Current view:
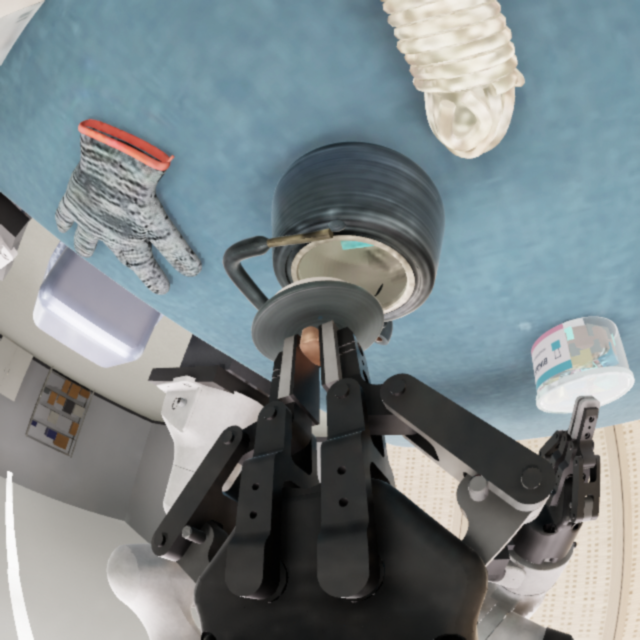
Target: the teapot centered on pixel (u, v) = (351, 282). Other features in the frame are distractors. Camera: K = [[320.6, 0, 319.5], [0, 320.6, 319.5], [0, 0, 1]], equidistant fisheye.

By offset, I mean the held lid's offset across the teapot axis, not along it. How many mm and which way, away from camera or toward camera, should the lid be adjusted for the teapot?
11 mm toward the camera.

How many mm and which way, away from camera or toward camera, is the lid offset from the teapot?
11 mm away from the camera.

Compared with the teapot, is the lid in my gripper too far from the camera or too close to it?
It's too far from the camera.

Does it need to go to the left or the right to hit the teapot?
right

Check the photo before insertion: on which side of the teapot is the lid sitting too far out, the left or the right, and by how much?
The left, 14 mm

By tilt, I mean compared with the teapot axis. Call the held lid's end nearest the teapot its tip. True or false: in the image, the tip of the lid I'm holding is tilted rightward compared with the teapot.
False

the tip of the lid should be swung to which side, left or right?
right

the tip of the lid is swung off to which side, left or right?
left

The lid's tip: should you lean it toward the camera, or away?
toward

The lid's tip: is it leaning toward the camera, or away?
away
